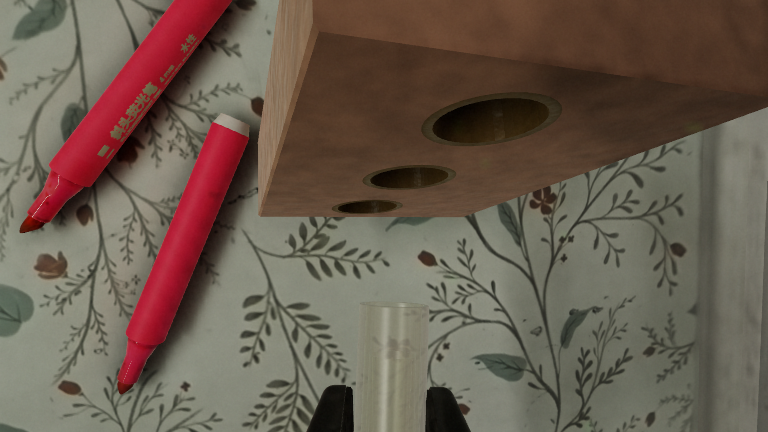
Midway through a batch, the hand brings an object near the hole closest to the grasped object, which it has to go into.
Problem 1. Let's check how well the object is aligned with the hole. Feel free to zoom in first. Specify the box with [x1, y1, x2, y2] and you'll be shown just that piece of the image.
[150, 32, 550, 432]
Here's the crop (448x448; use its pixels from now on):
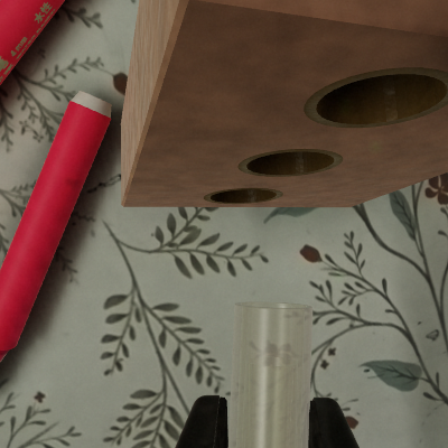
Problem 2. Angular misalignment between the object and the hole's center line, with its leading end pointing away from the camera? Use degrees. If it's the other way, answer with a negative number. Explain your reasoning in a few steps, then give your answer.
If it were straight, the object would be seen about 92° from end-on
It's seen about 94° from end-on
Its back end leans 94 - 92 = 2° away from the camera, so its leading end points toward the camera
=> -2
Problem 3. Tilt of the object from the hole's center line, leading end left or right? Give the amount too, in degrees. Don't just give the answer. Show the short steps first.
Leading end at (273, 304)
20 mm back along its center line: (269, 412)
If it were straight, that would be at (280, 414)
The difference has a component of 10.4 px left
At about 5.34 px/mm, that's 10.4 / 5.34 = 1.9 mm
Its back end leans asin(1.9 / 20) = 5° that way, so its leading end points right
=> 5° right
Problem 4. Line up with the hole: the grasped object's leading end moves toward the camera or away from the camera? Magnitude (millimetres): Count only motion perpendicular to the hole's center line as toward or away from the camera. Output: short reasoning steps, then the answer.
Leading end at (273, 304), hole at (290, 164)
Gap along the axis ≈ 28.4 mm
Pushed straight in, it lands at (265, 162)
Its miss has a component of 3.3 px toward the camera
Scale that way ≈ 1.25 px/mm
Offset = 3.3 / 1.25 = 2.6 mm
=> 2.6 mm away
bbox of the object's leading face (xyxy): [234, 301, 312, 308]
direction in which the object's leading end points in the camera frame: [0.04, -0.99, 0.13]
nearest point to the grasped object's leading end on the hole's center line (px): (299, 302)
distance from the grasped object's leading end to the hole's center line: 5.8 mm
